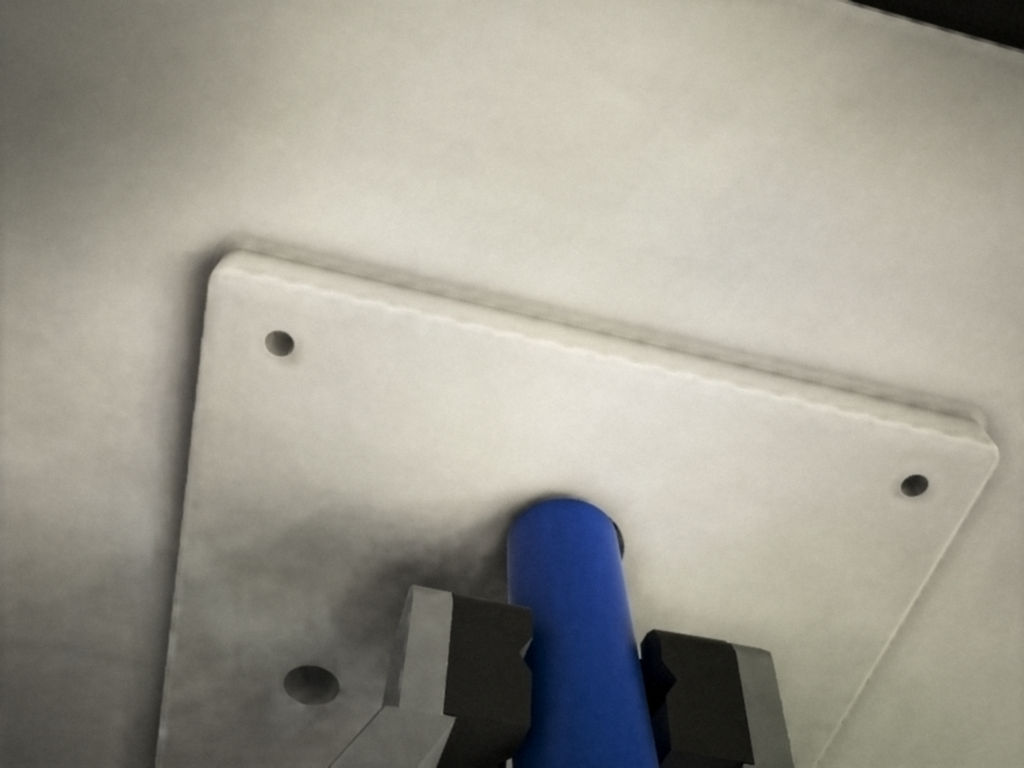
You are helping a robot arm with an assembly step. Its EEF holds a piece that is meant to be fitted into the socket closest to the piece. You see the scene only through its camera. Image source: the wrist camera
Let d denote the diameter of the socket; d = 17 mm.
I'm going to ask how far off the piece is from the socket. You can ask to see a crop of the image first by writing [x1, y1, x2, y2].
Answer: [320, 258, 830, 768]
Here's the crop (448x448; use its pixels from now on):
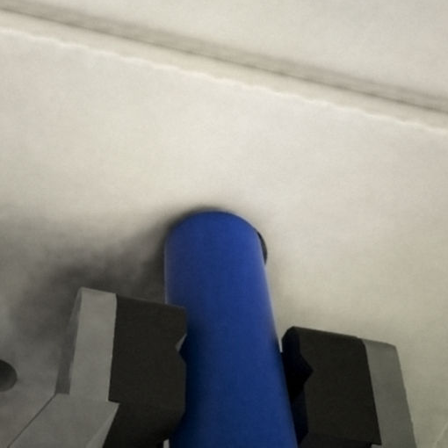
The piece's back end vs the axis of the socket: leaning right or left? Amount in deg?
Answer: Right, 2°
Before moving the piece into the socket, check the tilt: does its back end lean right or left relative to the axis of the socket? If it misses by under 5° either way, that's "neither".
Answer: neither
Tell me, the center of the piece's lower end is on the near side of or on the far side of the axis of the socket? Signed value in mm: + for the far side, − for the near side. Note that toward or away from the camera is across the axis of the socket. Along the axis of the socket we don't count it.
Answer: -3.0
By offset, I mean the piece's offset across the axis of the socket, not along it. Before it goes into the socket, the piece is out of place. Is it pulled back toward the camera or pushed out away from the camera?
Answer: Pulled back
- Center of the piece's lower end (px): (212, 248)
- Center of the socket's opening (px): (215, 256)
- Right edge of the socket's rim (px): (266, 254)
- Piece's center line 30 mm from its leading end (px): (226, 388)
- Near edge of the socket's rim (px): (212, 215)
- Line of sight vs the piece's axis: 39°
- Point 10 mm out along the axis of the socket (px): (217, 297)
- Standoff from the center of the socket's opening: 1.6 mm
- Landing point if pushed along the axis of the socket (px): (212, 242)
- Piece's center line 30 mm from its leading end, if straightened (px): (220, 389)
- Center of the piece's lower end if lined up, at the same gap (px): (215, 262)
